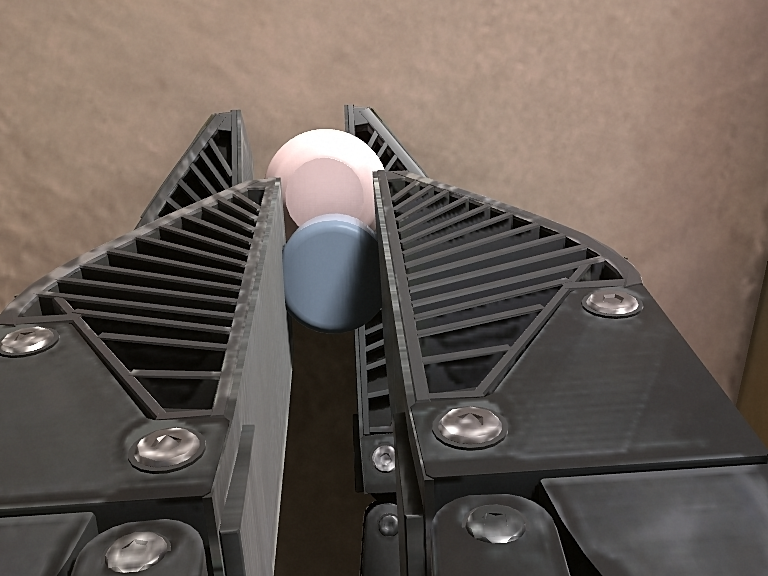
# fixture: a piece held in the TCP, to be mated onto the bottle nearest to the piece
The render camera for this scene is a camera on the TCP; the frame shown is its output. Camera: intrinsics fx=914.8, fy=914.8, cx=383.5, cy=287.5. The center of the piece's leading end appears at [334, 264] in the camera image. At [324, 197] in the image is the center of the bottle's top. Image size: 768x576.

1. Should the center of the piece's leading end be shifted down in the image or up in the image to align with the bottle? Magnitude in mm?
9.8 mm up

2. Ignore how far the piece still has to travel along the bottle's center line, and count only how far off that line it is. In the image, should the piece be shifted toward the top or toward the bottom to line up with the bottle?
Toward the top

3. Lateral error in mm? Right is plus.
1.4 mm

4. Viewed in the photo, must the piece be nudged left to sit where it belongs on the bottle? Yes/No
Yes
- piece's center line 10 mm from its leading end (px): [333, 273]
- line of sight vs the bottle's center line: 3.1°

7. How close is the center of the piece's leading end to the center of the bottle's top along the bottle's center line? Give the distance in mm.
Can't tell exactly when looking along the axis: probably 0 to 6 mm. A side view would settle it.
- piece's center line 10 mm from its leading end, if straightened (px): [334, 273]
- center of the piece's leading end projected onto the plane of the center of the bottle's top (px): [334, 263]
